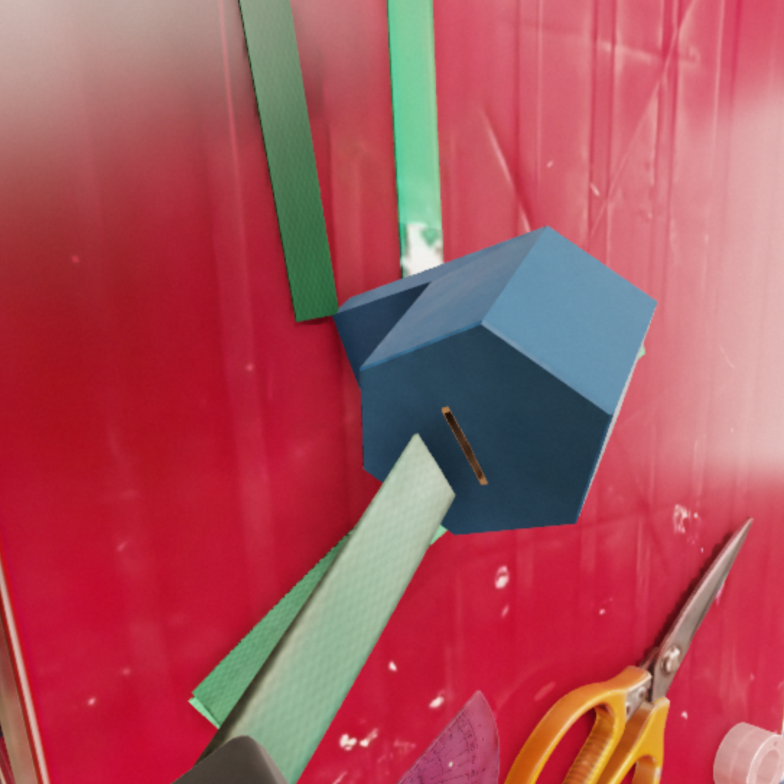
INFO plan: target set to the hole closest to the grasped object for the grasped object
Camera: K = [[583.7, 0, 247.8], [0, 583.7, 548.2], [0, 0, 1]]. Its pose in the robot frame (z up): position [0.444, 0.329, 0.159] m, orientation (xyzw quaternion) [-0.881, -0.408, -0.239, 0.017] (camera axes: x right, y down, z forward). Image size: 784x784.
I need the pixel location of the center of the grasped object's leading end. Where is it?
(436, 464)
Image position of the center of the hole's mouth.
(465, 446)
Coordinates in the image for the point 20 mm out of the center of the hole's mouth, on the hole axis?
(428, 510)
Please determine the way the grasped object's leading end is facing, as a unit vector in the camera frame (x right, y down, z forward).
[0.55, -0.68, 0.49]
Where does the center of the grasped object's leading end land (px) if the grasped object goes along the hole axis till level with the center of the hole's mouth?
(456, 431)
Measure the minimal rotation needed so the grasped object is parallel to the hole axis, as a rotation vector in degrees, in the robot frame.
[0, 0, 1]
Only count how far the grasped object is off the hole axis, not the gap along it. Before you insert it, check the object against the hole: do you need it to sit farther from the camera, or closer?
Farther
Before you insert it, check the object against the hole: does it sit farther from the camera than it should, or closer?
Closer
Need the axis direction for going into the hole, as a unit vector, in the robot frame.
[0.00, 0.95, -0.32]
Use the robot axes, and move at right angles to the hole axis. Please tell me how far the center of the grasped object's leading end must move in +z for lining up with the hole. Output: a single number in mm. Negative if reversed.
0.3
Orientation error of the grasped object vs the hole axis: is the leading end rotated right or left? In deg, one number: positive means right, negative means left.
1
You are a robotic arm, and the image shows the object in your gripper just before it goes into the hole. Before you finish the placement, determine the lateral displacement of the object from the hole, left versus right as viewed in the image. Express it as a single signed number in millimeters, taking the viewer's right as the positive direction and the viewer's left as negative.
-3.1 mm
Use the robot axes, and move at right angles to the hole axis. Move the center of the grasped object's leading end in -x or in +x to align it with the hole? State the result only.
+x
